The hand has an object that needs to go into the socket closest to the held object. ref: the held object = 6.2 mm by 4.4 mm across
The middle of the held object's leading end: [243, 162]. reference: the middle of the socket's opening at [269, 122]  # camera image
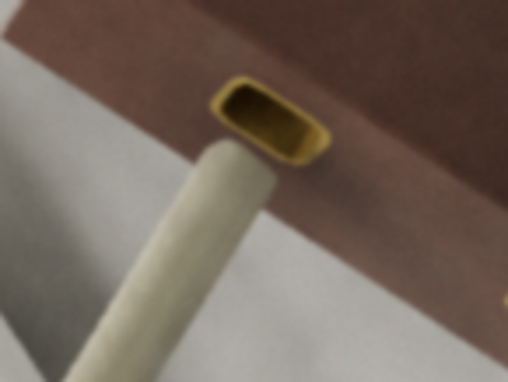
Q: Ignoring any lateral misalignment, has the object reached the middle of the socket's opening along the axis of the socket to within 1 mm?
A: no

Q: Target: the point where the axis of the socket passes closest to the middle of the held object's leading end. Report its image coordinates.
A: [244, 164]

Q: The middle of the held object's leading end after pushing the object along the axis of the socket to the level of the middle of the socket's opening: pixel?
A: [269, 120]

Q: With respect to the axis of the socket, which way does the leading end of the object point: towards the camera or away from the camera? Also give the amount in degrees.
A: 0°

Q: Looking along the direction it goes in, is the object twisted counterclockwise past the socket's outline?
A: No.

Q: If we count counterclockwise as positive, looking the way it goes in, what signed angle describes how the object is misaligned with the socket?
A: -10°

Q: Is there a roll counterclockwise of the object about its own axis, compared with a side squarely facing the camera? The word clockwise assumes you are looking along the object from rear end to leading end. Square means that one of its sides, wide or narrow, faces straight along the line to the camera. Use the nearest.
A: no

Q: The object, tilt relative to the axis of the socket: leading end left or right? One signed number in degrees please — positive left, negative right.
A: 0

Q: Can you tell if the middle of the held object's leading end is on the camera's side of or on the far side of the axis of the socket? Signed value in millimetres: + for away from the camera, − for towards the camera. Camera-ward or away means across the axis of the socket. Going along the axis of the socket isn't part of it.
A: -0.2
